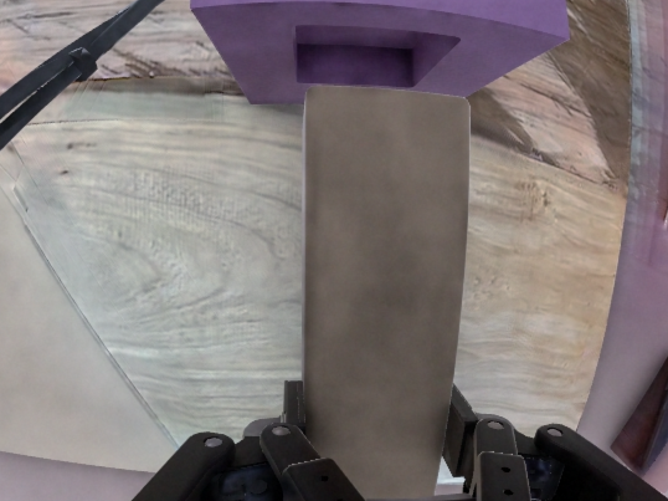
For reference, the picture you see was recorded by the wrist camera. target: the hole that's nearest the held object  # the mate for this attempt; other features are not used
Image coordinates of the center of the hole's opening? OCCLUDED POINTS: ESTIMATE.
[365, 61]
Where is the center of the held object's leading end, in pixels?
[372, 109]
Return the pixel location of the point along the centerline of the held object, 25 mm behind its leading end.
[372, 175]
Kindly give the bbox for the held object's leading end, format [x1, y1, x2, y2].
[303, 83, 470, 129]
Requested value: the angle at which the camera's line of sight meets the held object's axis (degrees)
78
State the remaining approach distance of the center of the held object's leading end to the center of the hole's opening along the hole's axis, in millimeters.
18 mm
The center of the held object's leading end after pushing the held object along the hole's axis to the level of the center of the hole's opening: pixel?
[372, 63]
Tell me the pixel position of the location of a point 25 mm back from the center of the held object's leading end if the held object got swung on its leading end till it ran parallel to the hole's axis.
[372, 175]
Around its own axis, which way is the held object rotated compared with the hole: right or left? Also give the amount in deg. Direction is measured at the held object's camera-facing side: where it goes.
1 degree right
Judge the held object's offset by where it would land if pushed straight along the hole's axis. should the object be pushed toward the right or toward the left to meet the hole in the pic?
toward the left
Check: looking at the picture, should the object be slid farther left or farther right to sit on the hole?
Farther left
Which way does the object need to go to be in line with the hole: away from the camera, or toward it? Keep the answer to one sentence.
It needs to go toward the camera.
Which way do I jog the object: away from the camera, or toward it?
toward
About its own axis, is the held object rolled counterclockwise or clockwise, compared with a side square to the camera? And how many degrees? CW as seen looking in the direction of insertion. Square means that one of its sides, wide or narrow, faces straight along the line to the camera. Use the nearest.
10 degrees clockwise
